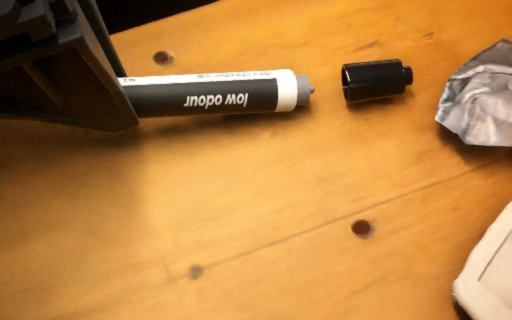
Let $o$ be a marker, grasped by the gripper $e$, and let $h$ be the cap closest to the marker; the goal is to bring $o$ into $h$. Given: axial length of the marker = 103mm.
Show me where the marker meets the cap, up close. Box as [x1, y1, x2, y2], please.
[190, 0, 390, 200]
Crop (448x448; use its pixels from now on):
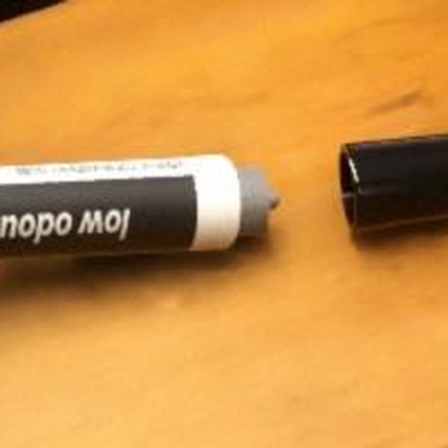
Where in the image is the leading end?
[279, 199]
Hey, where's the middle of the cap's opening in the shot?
[347, 187]
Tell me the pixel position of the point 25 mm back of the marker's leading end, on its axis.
[157, 205]
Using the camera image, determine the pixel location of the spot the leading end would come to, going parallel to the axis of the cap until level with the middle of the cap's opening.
[346, 190]
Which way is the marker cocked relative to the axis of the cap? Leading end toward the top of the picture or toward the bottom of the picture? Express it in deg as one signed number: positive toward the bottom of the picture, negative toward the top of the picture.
4
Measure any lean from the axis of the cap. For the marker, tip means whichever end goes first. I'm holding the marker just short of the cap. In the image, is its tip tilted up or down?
Down
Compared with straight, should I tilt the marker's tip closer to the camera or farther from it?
Closer to the camera.
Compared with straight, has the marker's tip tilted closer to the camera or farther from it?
Farther from the camera.
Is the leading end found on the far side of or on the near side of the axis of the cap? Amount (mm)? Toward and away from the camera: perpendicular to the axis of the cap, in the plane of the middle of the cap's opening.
Hard to tell from this view: somewhere between 9 mm to the near side and 3 mm to the far side. A closer look or another angle would help.
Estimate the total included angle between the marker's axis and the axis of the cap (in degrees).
12
